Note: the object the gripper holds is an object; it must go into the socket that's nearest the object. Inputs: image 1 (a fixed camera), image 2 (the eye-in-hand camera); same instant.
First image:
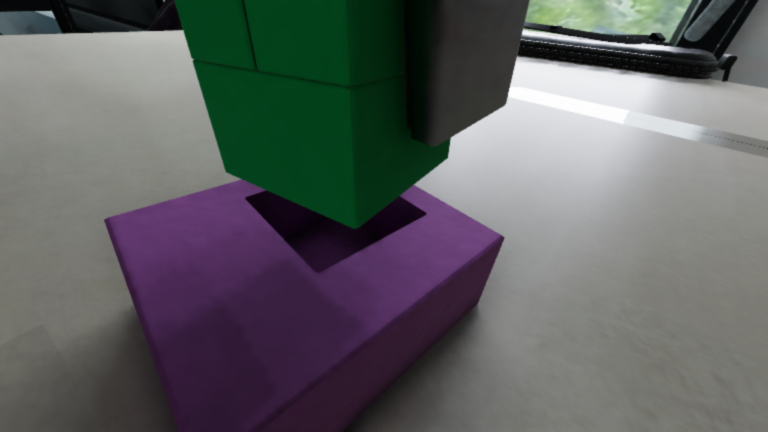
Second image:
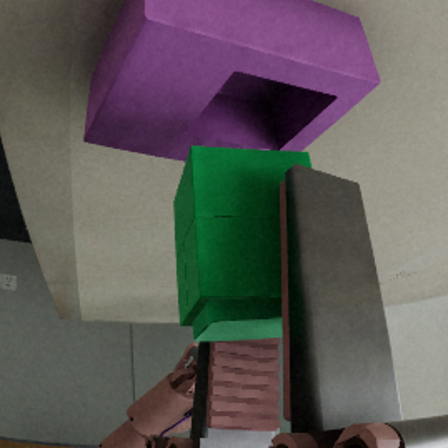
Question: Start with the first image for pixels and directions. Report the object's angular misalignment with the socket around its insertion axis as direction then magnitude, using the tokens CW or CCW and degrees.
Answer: CCW 12.8
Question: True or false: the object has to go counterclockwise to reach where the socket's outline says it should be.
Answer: False.
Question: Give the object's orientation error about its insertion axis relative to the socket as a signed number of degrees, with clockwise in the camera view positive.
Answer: -12.8°
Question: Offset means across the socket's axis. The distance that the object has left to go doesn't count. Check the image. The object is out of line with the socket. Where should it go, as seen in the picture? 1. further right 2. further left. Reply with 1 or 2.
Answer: 2
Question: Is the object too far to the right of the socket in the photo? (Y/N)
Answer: Y
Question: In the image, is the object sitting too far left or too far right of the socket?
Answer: Right
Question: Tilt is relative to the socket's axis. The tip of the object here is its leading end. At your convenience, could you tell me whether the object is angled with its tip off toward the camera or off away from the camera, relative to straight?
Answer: Toward
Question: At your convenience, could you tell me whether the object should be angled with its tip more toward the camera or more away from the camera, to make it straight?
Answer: Away
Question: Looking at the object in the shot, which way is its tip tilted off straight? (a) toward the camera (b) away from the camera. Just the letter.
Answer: a
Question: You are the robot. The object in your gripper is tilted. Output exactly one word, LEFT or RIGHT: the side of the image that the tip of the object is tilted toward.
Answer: RIGHT
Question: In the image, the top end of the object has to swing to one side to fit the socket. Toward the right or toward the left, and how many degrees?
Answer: Toward the right, 3.5°
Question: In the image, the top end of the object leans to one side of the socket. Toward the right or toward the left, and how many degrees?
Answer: Toward the left, 3.5°
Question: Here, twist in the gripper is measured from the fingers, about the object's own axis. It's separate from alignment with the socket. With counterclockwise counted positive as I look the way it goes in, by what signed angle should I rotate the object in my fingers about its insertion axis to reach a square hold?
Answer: -13.6°
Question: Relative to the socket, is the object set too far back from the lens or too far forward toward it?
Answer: Too far forward toward the lens, 9.7 mm.
